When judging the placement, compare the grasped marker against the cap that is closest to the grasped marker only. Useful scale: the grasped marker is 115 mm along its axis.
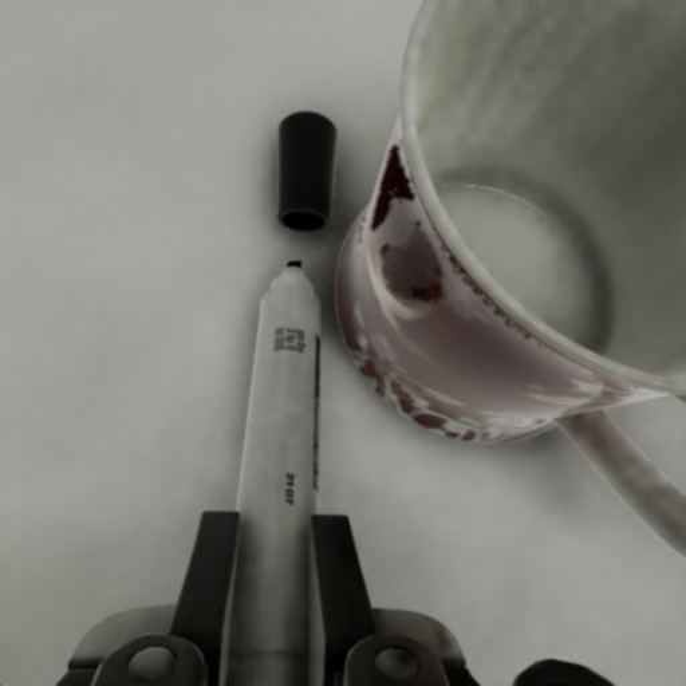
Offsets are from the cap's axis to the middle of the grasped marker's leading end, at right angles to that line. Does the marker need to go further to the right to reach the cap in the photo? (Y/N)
Y

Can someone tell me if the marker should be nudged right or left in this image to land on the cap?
It should be nudged right.

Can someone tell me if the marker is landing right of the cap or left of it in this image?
It's landing left of it.

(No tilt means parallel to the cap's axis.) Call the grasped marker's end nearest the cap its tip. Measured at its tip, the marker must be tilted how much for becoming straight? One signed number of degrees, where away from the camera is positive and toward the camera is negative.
-28.6°

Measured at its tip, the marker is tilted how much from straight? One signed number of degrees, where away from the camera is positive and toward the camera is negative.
+28.6°
